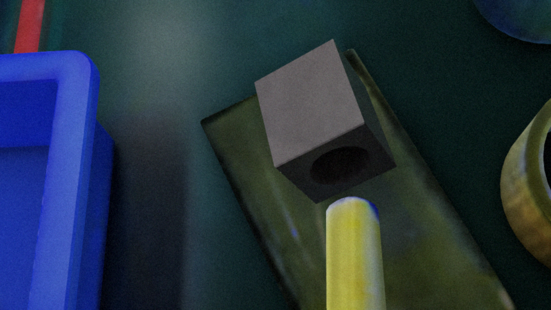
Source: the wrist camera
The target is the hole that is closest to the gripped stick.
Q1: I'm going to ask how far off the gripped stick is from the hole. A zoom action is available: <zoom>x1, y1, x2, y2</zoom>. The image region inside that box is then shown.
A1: <zoom>270, 60, 520, 310</zoom>
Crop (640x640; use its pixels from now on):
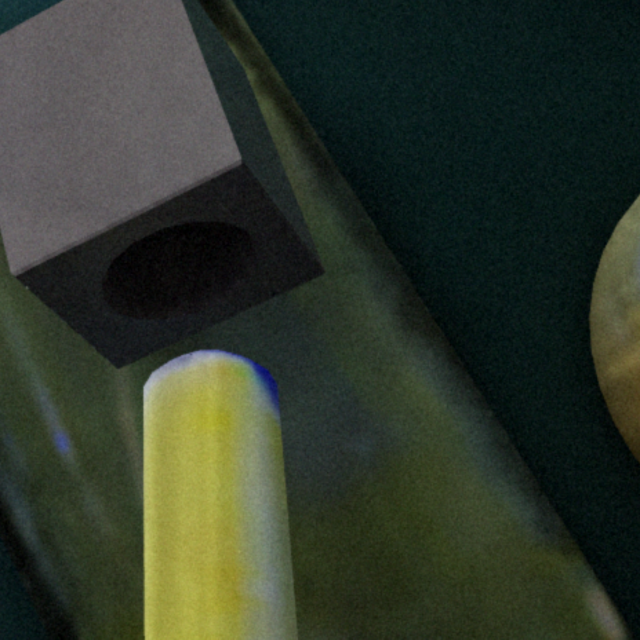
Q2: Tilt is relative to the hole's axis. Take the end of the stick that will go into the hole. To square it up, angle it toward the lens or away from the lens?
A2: Toward the lens
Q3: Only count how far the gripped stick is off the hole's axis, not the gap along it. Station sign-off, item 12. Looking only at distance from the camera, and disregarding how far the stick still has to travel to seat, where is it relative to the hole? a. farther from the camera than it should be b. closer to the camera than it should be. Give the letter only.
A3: a
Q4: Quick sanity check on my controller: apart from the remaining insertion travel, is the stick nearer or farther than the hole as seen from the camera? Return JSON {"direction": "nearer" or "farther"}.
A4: {"direction": "farther"}
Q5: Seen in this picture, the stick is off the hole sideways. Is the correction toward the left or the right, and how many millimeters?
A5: Toward the right, 0.9 mm
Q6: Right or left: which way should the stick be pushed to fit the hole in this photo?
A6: It should be pushed to the right.
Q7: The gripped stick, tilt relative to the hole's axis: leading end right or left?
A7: Right
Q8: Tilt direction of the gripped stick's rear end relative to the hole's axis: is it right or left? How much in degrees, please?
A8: Left, 12.3°
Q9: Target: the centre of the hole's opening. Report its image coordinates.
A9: (180, 272)
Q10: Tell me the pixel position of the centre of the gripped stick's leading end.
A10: (209, 378)
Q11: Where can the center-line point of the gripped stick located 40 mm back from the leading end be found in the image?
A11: (219, 605)
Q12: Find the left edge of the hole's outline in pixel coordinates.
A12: (102, 297)
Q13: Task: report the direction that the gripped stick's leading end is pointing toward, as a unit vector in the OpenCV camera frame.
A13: [0.06, -0.74, 0.67]
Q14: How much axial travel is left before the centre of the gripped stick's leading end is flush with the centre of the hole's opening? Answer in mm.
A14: 18.5 mm
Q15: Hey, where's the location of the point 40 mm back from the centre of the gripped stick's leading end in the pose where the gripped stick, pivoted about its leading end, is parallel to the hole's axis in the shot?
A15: (285, 611)
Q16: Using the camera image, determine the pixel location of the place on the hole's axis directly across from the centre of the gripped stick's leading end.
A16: (211, 365)
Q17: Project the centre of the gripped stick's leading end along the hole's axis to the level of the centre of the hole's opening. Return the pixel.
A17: (179, 285)
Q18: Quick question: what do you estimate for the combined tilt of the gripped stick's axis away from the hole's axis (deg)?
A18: 14.9°
